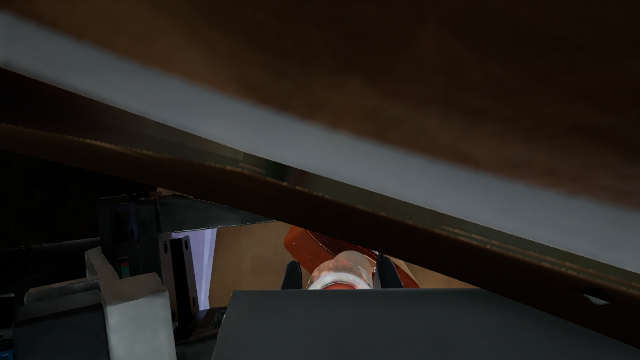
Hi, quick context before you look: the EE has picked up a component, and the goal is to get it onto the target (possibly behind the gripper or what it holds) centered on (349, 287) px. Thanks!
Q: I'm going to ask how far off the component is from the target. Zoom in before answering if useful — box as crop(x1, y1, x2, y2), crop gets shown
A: crop(270, 210, 400, 340)
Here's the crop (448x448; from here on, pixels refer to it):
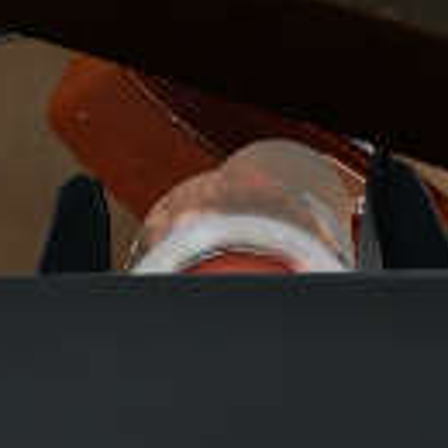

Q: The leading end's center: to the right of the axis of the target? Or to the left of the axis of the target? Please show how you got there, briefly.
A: Leading end at (234, 274), target at (272, 267)
Gap along the axis ≈ 2.6 mm
Pushed straight on, it lands at (235, 269)
Its miss has a component of 37.2 px to the left
Scale that way ≈ 9.07 px/mm
Offset = 37.2 / 9.07 = 4.1 mm
Answer: left

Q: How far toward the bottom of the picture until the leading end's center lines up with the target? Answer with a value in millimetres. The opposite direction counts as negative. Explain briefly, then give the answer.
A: Leading end at (234, 274), target at (272, 267)
Gap along the axis ≈ 2.6 mm
Pushed straight on, it lands at (235, 269)
Its miss has a component of 2.0 px toward the bottom of the picture
Scale that way ≈ 9.11 px/mm
Offset = 2.0 / 9.11 = 0.2 mm
Answer: -0.2

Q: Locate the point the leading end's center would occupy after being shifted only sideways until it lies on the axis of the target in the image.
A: (272, 273)
